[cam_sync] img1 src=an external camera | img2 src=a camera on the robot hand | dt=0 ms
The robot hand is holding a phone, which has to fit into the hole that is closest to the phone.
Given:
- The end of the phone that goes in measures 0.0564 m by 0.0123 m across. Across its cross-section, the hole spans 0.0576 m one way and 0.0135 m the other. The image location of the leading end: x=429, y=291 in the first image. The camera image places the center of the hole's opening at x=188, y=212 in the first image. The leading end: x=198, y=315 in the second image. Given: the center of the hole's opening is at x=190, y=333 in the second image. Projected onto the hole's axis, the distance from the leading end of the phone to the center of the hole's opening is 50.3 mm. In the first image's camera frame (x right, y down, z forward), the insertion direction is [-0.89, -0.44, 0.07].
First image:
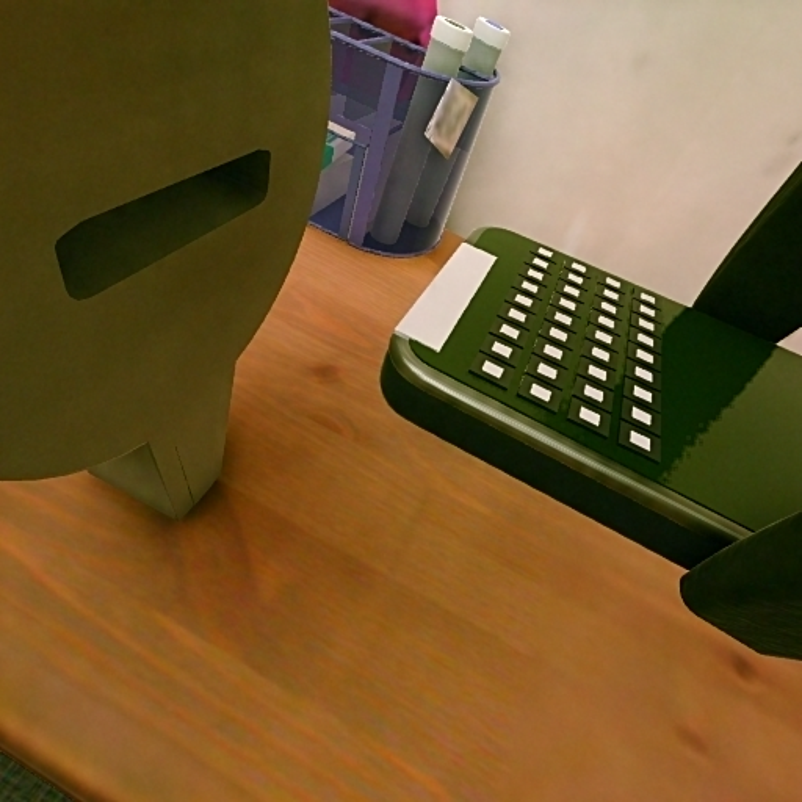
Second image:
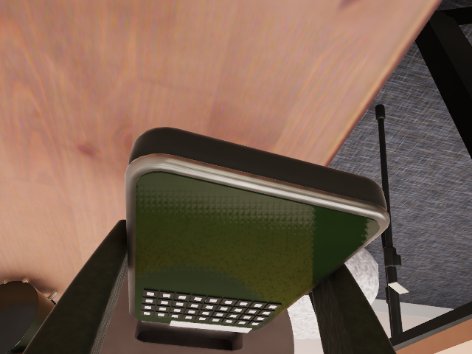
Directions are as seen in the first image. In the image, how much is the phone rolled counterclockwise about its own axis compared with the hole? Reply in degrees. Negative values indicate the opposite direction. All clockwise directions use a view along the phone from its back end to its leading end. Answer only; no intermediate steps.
1

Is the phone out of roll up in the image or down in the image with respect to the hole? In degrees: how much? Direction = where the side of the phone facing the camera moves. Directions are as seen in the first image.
Down, 1°

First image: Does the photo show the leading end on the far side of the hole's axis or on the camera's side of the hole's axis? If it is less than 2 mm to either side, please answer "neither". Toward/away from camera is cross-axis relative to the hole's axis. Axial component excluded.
Camera's side

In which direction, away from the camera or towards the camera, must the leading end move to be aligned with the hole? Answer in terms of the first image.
Away

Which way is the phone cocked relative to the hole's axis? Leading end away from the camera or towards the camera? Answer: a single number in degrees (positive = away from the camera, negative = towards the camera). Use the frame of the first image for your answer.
1

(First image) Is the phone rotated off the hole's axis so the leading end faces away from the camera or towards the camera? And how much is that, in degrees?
Away, 1°

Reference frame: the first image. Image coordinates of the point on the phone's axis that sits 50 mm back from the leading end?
x=690, y=412

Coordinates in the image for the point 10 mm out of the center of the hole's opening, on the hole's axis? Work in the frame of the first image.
x=232, y=233

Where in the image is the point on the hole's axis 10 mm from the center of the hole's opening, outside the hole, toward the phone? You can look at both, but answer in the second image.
x=192, y=327

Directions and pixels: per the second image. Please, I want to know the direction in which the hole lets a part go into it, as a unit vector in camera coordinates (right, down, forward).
[-0.20, 0.61, 0.77]

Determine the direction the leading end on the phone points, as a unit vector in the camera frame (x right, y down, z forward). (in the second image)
[-0.22, 0.59, 0.78]

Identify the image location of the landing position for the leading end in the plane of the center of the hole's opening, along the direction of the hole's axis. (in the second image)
x=186, y=345

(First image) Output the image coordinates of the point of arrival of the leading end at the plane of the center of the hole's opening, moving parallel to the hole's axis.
x=191, y=178

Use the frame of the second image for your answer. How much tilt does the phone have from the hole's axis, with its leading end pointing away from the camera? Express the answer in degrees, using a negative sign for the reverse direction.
1
